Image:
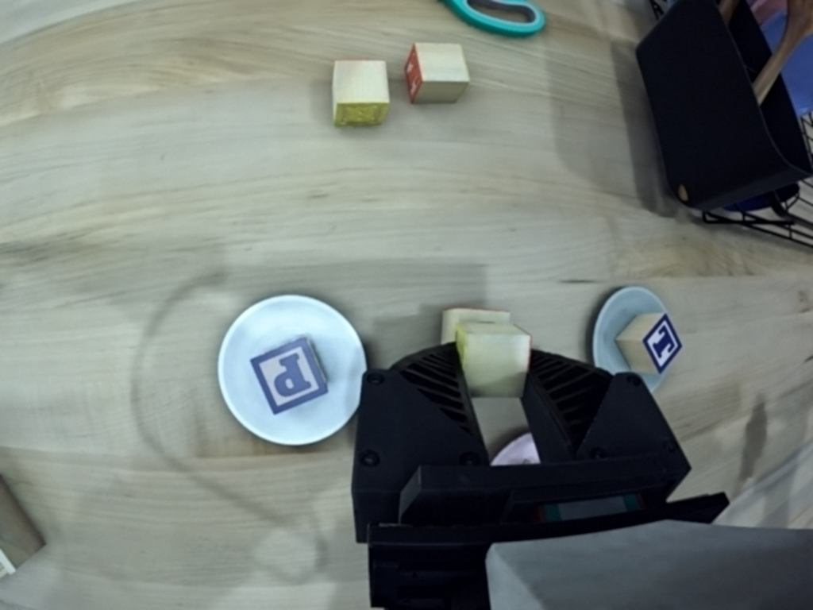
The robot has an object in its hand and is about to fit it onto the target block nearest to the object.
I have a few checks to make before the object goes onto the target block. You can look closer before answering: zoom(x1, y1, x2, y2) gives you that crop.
zoom(420, 290, 570, 440)
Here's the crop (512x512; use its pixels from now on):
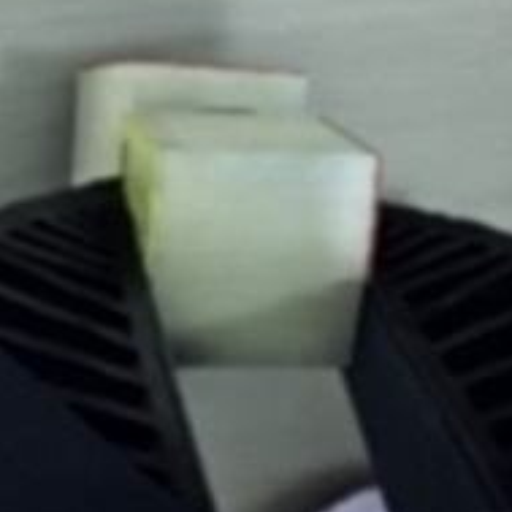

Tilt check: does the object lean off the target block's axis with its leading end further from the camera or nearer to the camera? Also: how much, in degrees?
Further, 8.8°

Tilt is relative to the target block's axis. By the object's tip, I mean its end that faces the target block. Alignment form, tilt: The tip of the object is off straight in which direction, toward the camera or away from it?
The tip is off straight by 8.8° away from the camera.

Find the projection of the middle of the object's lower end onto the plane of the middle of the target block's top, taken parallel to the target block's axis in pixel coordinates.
[198, 206]

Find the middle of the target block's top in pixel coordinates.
[218, 162]

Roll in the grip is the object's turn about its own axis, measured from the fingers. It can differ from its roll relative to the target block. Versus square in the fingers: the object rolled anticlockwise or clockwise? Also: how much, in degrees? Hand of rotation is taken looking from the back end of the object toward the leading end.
Anticlockwise, 0.5°

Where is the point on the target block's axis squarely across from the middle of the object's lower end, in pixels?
[234, 163]

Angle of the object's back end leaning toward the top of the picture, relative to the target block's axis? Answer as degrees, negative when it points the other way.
-11.8

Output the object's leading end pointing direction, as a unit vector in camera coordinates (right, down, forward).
[-0.03, -0.14, 0.99]

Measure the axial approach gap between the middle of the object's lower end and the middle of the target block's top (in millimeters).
6.4 mm

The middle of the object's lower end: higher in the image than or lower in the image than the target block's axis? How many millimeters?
Lower, 7.0 mm

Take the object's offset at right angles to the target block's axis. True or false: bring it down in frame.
False

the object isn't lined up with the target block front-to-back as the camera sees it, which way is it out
forward, toward the camera

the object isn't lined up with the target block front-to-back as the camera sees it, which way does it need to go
back, away from the camera

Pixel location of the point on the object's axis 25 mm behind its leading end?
[254, 255]

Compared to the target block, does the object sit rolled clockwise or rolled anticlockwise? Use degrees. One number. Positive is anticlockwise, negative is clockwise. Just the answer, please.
2.2

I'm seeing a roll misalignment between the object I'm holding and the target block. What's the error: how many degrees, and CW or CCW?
2.2° CCW

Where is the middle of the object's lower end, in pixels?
[214, 208]

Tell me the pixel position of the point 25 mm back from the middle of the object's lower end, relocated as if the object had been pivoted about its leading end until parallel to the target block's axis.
[287, 219]

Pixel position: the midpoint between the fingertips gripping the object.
[230, 187]
